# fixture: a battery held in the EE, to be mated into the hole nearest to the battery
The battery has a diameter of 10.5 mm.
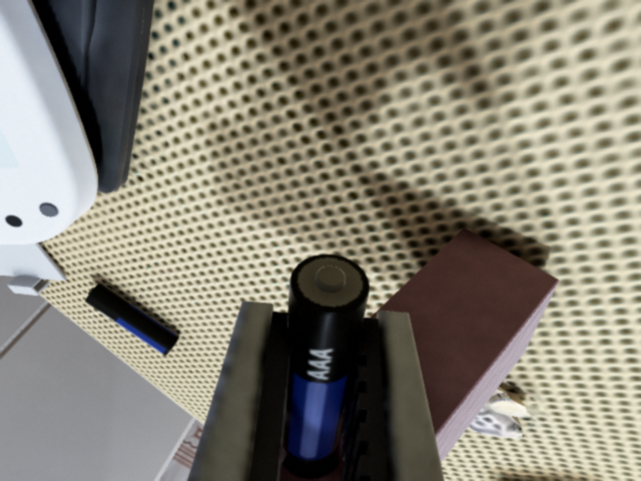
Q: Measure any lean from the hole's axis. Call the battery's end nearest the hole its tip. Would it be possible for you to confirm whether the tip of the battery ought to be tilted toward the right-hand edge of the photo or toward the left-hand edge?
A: It ought to be tilted toward the right-hand edge.
